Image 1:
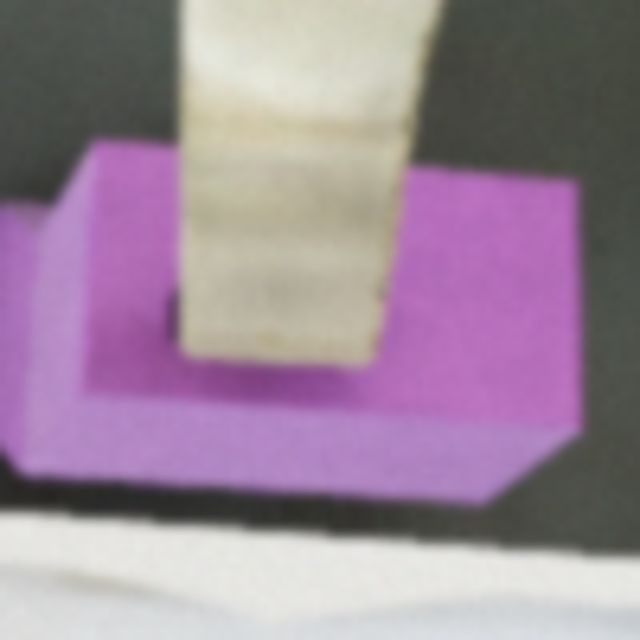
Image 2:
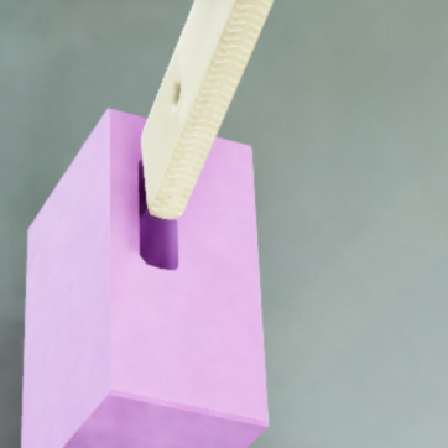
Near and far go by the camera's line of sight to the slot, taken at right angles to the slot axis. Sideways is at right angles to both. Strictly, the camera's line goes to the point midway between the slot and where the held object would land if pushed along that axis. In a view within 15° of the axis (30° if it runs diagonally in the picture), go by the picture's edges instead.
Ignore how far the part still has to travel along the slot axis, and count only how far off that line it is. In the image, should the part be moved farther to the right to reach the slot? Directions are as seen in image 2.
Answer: Yes
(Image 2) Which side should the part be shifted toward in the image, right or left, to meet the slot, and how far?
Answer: Right, 3.6 mm
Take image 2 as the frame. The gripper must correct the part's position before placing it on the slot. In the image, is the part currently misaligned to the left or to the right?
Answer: To the left
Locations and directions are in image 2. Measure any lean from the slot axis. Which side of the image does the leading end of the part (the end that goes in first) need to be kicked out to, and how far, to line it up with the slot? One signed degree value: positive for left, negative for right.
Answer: 10°
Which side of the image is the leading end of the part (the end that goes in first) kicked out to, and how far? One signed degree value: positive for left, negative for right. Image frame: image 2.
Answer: -10°
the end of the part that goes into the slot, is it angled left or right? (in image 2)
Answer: right
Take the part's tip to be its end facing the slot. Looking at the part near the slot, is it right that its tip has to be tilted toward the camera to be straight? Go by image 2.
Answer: No
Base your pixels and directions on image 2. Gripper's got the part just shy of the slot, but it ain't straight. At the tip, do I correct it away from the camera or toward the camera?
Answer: Away
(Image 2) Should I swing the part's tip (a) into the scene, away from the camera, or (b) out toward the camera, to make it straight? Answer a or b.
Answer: a
